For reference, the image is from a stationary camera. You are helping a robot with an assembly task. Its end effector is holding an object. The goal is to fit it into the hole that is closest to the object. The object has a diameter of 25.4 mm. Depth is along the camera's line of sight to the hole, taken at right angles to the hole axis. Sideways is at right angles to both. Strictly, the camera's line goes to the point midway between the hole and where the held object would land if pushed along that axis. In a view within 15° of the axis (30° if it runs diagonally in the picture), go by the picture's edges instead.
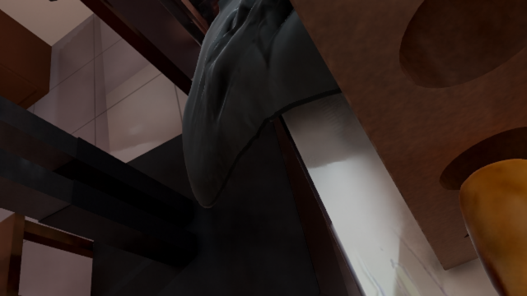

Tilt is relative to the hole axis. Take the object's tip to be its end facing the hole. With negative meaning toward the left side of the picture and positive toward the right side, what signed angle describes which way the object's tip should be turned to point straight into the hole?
-10.8°
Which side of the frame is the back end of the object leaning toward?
Left
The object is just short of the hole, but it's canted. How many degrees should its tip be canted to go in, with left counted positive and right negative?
+10.8°
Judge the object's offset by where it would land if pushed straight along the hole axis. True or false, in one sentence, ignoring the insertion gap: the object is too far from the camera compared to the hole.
False, it is not too far from the camera.
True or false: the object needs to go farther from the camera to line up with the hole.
True
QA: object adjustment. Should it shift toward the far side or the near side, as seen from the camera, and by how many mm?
Far side, 2.4 mm
